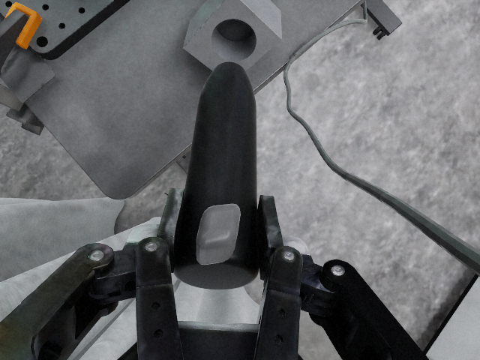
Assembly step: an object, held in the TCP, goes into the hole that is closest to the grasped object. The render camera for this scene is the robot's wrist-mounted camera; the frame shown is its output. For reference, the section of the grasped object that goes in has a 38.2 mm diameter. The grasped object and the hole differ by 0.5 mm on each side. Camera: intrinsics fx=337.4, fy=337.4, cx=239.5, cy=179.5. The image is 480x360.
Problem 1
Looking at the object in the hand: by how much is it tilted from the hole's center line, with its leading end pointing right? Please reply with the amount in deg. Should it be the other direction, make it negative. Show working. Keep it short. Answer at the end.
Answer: Leading end at (229, 75)
50 mm back along its center line: (225, 123)
If it were straight, that would be at (224, 123)
The difference has a component of 1.4 px right
At about 1.57 px/mm, that's 1.4 / 1.57 = 0.9 mm
Its back end leans asin(0.9 / 50) = 1° that way, so its leading end points left
Final answer: -1
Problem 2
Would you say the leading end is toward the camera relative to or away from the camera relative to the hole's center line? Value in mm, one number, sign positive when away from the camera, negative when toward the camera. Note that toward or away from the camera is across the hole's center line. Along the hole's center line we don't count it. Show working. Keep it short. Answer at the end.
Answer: Leading end at (229, 75), hole at (233, 41)
Gap along the axis ≈ 63.0 mm
Pushed straight in, it lands at (234, 29)
Its miss has a component of 11.6 px toward the camera
Scale that way ≈ 1.1 px/mm
Offset = 11.6 / 1.1 = 10.5 mm
Final answer: -10.5
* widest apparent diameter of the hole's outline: 45 px
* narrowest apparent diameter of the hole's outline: 42 px
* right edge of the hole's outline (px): (256, 44)
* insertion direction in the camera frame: [0.05, -0.80, 0.60]
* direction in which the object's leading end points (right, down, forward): [0.03, -0.80, 0.60]
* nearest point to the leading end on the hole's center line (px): (228, 87)
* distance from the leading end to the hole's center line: 10.5 mm
